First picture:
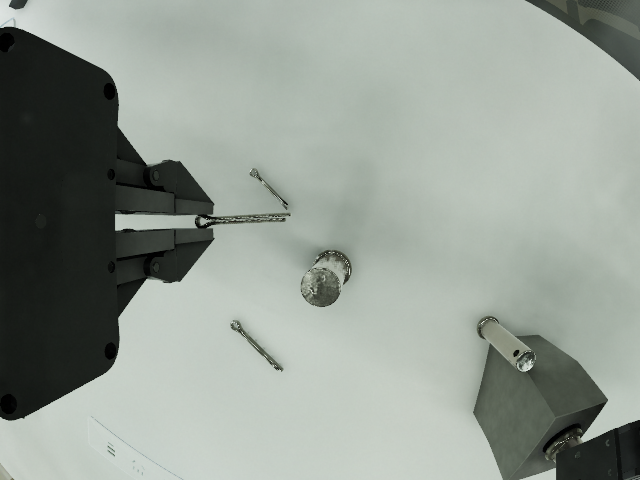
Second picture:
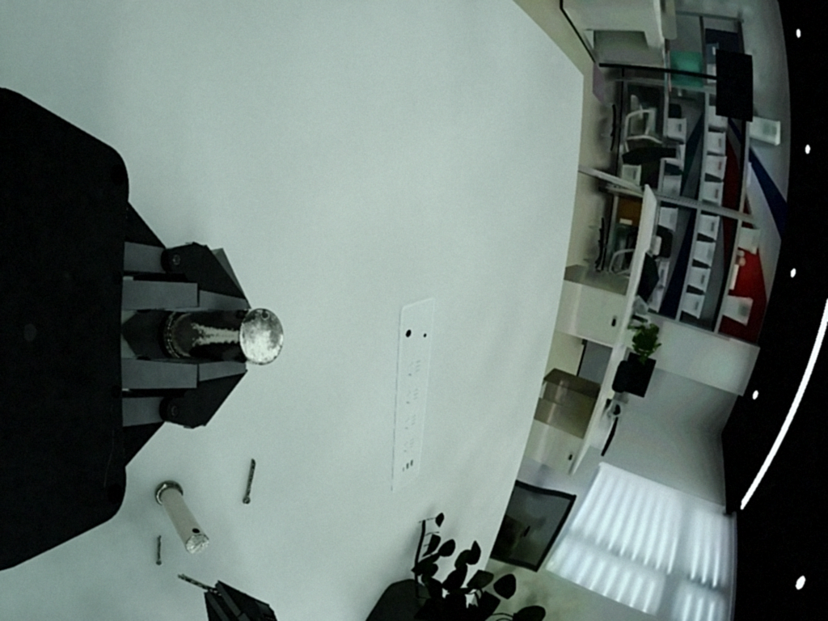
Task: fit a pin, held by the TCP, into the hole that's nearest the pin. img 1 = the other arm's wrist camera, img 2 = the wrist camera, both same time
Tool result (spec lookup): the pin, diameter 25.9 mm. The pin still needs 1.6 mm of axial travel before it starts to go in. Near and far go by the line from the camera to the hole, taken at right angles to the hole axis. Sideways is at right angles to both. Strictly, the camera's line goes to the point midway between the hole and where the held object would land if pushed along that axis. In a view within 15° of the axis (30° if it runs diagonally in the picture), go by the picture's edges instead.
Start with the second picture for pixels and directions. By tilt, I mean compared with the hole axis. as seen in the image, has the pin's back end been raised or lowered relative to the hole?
it's been raised.
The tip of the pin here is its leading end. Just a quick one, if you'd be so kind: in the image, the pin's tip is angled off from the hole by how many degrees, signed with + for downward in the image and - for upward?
+3°
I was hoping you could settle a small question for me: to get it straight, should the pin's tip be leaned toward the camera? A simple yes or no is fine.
Yes
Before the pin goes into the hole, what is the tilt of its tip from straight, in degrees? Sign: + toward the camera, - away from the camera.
-4°
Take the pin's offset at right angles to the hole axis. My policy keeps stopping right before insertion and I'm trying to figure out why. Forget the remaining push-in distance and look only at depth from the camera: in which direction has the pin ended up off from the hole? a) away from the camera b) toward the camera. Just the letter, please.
a
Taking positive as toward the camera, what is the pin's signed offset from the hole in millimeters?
-1.0 mm
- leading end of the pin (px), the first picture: (562, 441)
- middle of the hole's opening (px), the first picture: (562, 438)
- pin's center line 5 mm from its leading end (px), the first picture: (566, 447)
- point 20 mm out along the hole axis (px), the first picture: (576, 464)
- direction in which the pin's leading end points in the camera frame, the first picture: [-0.04, -0.33, 0.94]
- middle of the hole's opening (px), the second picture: (182, 335)
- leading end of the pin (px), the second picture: (185, 334)
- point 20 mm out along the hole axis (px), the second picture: (202, 338)
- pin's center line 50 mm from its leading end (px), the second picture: (240, 336)
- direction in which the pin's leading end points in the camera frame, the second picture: [-0.86, 0.04, 0.51]
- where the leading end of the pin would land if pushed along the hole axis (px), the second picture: (184, 334)
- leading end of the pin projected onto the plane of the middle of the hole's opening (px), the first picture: (561, 440)
